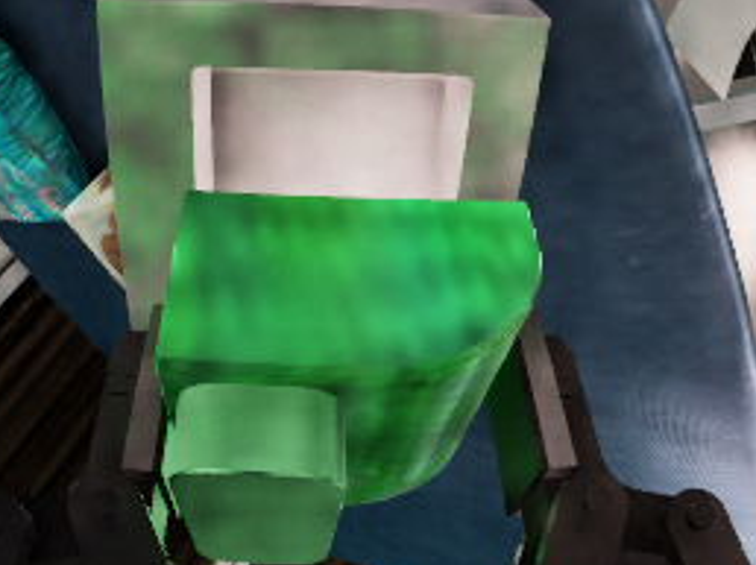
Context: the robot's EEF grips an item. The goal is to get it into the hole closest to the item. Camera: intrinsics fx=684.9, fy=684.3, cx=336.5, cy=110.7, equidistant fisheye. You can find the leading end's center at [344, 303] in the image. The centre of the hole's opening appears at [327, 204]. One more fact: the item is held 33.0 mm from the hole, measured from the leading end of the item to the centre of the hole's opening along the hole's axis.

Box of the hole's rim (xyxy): [191, 64, 475, 313]
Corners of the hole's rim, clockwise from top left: [191, 64], [475, 76], [437, 313], [203, 307]
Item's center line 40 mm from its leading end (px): [349, 482]
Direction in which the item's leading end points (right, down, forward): [-0.02, -0.63, 0.77]
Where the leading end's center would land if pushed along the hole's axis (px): [339, 217]

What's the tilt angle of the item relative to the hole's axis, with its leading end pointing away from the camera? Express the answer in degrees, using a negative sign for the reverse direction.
-14.9

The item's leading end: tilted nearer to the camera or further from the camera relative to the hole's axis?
Nearer

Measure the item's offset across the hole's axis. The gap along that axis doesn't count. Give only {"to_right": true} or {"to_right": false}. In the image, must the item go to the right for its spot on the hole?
{"to_right": false}

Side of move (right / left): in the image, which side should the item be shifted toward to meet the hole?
Left

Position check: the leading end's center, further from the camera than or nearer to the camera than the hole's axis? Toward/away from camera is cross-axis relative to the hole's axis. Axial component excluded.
Further

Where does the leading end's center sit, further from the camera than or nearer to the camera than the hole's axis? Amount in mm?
Further, 4.1 mm

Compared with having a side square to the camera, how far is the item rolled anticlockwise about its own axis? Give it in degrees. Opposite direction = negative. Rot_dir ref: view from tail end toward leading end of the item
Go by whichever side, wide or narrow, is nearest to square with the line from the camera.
-5.8
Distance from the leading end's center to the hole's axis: 5.0 mm
